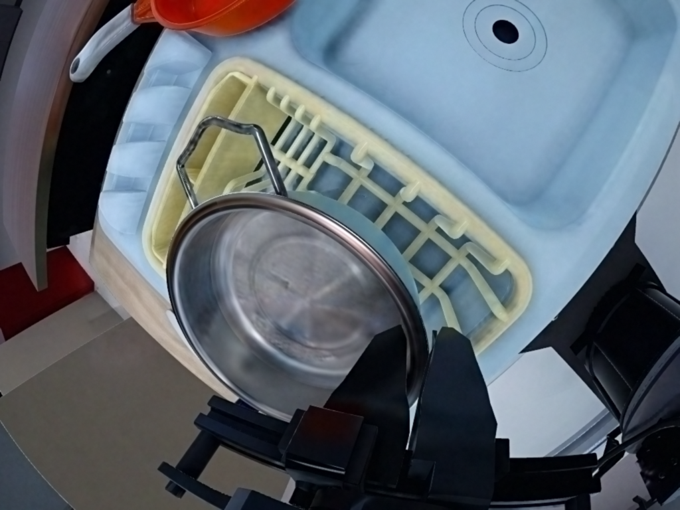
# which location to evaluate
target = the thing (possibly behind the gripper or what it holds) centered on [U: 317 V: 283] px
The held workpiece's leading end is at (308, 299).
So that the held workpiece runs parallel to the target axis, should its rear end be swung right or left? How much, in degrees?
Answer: right, 7 degrees
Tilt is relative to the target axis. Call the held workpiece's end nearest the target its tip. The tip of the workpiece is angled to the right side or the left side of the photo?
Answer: It is angled to the right side.
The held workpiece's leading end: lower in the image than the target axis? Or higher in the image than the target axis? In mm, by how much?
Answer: lower, 0.9 mm
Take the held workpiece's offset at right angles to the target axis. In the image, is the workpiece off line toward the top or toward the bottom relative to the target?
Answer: Toward the bottom
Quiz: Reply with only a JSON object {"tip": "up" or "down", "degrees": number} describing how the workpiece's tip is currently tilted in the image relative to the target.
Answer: {"tip": "up", "degrees": 7}
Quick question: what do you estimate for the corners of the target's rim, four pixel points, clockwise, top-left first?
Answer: (257, 77), (530, 290), (366, 428), (163, 271)
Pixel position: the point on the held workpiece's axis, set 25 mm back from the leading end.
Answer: (278, 336)
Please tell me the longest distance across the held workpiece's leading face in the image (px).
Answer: 207 px
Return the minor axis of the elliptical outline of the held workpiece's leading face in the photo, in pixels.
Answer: 161 px
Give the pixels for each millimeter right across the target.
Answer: 2.1
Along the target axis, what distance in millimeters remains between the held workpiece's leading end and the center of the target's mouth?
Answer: 14.8 mm
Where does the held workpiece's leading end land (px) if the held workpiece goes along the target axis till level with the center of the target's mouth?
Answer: (318, 285)
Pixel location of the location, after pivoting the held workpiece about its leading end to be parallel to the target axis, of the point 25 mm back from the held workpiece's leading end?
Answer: (285, 330)
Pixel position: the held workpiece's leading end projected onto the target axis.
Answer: (307, 297)
